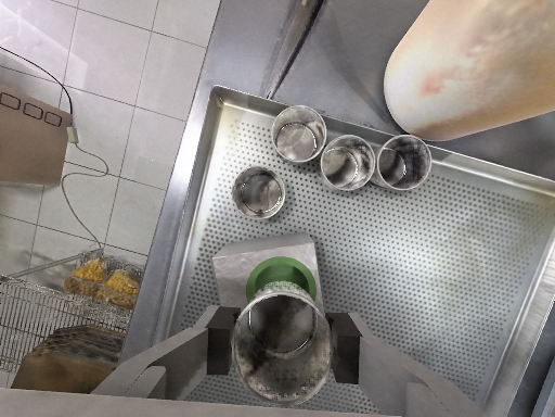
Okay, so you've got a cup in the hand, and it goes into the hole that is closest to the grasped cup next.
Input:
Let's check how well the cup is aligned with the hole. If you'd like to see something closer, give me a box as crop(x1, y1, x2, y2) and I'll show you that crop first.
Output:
crop(210, 200, 420, 410)
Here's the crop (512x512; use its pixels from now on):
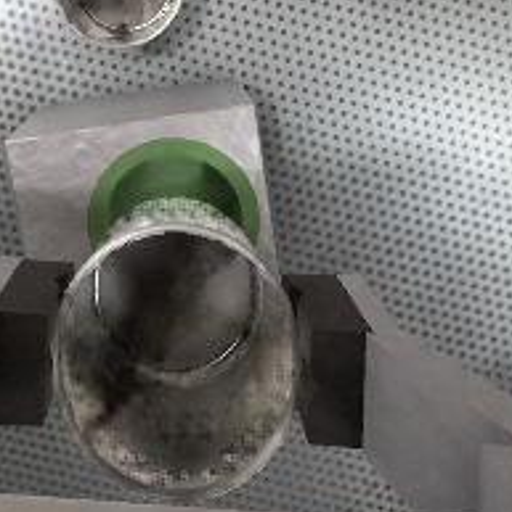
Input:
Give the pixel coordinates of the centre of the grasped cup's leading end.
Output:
(174, 284)
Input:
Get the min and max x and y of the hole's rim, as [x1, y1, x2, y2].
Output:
[104, 154, 242, 287]
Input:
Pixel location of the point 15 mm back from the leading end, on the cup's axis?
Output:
(175, 325)
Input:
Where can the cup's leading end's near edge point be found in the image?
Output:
(171, 194)
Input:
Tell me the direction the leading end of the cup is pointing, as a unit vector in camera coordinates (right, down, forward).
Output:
[0.02, 0.14, 0.99]
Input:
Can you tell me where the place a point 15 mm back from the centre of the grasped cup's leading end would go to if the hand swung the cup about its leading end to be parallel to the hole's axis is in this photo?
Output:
(177, 342)
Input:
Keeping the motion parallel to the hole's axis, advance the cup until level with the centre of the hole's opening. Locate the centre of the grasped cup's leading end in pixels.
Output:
(172, 214)
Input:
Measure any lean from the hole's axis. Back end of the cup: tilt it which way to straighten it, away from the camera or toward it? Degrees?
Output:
Away from the camera, 12°
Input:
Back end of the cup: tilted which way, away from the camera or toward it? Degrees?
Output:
Toward the camera, 12°
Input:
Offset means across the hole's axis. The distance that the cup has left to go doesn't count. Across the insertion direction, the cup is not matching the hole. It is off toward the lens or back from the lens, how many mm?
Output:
Toward the lens, 2 mm.
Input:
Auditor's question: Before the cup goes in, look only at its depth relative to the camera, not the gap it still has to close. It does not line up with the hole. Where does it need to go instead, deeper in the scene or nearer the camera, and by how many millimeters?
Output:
Deeper in the scene, 2 mm
